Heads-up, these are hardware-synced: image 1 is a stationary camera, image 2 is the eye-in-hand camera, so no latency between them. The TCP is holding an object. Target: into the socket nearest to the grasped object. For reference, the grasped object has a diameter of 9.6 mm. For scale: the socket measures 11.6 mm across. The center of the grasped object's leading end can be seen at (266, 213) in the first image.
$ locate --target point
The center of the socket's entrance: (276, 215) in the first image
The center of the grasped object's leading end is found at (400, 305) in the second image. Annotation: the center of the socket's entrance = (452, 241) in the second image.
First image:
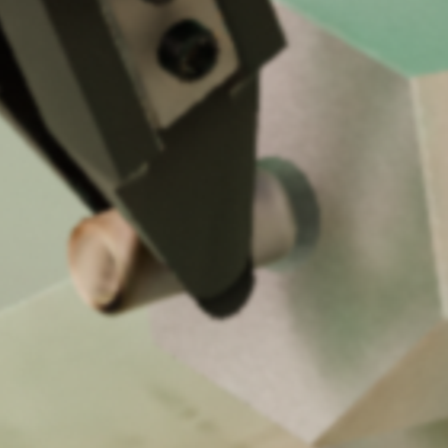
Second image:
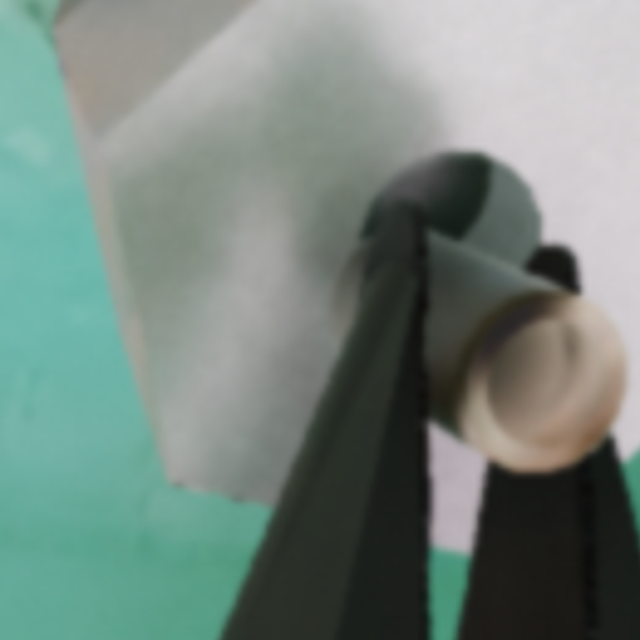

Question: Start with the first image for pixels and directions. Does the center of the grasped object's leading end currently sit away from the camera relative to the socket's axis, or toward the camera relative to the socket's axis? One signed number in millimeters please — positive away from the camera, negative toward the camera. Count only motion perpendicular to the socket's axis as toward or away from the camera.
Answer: -4.9
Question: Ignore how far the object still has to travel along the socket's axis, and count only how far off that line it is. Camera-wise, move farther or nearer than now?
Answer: Farther
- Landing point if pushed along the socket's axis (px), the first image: (312, 204)
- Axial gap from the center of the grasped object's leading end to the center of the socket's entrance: 6.4 mm
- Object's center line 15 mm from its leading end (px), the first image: (142, 253)
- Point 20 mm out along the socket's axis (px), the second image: (543, 360)
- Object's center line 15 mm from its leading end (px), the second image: (504, 361)
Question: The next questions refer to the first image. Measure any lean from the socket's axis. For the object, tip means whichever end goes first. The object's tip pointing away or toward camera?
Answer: toward
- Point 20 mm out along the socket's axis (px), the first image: (132, 242)
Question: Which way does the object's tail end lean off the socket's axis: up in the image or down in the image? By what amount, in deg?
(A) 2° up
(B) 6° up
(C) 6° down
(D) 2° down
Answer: C
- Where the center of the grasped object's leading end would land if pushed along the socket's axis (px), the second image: (377, 269)
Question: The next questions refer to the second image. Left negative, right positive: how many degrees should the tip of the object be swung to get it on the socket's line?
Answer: 8°
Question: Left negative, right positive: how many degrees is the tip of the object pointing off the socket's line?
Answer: -8°
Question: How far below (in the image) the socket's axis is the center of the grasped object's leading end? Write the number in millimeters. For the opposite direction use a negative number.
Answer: 1.6
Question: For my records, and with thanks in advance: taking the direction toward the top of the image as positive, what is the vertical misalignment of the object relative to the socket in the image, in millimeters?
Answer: -1.6 mm
